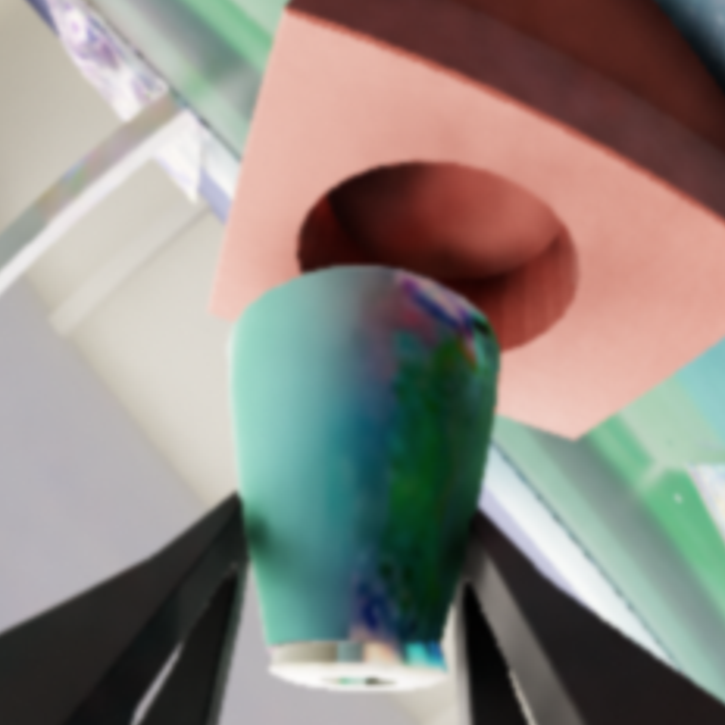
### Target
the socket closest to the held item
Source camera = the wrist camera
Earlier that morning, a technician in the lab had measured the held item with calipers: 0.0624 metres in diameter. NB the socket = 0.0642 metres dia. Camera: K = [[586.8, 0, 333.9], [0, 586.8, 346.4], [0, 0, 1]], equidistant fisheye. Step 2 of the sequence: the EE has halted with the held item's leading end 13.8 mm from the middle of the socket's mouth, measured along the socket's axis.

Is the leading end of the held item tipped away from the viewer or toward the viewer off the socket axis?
away

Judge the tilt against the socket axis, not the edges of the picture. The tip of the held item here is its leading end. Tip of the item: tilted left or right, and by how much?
Left by 8°

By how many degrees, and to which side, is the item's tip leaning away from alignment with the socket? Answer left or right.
8 degrees, left

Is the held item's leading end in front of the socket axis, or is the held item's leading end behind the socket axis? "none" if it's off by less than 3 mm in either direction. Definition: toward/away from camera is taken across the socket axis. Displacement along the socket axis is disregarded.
behind

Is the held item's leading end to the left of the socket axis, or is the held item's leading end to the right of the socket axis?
left

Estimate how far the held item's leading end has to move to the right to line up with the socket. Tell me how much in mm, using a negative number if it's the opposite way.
13.3
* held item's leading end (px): [363, 355]
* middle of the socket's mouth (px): [436, 276]
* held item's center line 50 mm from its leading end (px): [355, 562]
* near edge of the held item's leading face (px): [372, 260]
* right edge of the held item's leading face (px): [487, 363]
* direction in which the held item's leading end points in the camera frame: [0.06, -0.77, 0.64]
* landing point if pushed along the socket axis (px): [373, 309]
